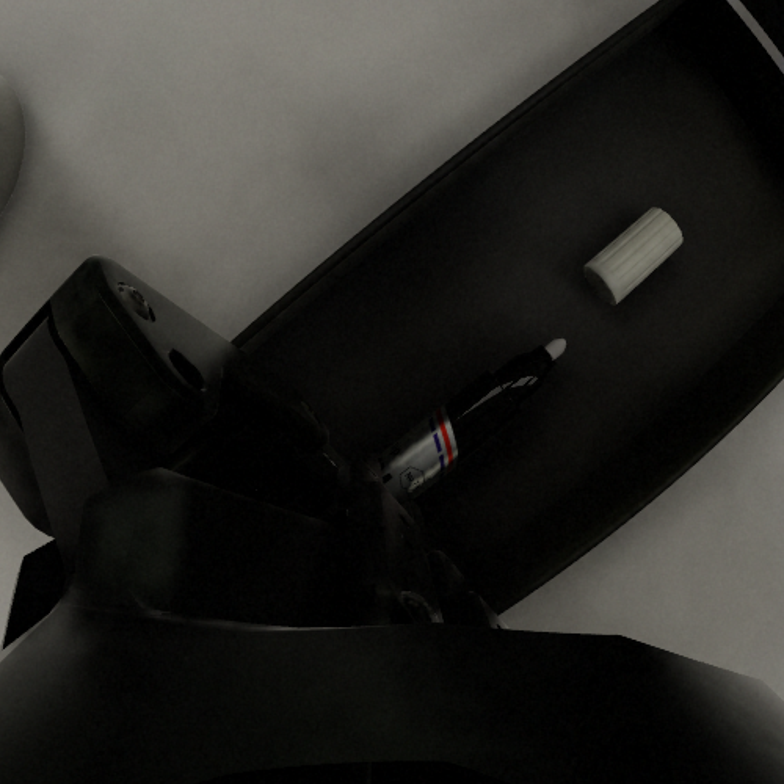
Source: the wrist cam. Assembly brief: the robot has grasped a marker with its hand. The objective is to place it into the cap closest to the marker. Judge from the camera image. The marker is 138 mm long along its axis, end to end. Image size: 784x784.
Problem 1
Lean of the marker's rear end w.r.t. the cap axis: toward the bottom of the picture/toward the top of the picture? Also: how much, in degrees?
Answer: 0 degrees
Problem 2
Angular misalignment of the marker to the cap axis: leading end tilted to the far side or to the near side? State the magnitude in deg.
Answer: 1 degree to the near side
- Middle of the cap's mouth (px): x=598, y=286
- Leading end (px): x=565, y=339
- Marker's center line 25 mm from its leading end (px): x=493, y=400
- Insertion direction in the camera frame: [0.76, -0.63, -0.17]
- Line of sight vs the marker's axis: 81 degrees
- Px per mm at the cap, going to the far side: 1.0
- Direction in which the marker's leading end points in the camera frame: [0.75, -0.63, -0.18]
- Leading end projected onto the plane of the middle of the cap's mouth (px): x=611, y=299
